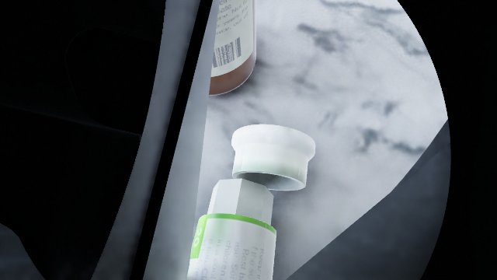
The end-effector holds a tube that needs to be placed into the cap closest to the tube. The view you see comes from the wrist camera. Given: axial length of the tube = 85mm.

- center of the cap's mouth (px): (268,181)
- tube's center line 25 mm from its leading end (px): (231,259)
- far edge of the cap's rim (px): (266,188)
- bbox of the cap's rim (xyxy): [236, 172, 300, 189]
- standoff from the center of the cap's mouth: 5 mm
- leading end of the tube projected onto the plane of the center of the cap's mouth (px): (245,179)
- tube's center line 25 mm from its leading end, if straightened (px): (232,260)
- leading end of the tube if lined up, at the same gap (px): (266,194)
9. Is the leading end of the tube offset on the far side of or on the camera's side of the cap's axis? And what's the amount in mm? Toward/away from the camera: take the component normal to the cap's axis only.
far side, 2 mm
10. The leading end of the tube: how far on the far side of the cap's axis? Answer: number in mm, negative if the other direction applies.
+2
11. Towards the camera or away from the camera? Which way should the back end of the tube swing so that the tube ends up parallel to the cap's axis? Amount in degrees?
away, 12.5°
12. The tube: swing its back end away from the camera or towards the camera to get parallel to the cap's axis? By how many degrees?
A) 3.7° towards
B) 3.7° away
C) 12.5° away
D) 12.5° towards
C
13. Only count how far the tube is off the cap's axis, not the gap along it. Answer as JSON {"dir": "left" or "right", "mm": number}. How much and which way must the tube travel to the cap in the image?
{"dir": "right", "mm": 9}
